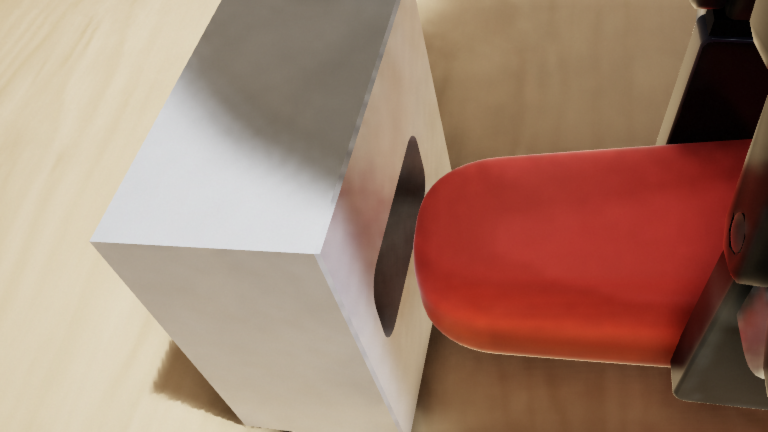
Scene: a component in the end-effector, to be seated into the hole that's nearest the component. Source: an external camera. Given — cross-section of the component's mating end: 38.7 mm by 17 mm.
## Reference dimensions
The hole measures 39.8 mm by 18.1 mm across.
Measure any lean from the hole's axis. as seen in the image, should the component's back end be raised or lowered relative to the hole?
it should be lowered.
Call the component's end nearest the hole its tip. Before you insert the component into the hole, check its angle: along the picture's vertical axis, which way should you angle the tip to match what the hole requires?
Up
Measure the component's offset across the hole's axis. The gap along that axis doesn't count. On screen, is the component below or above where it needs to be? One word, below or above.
below
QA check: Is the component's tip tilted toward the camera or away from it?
The tip is tilted 2.4° toward the camera.
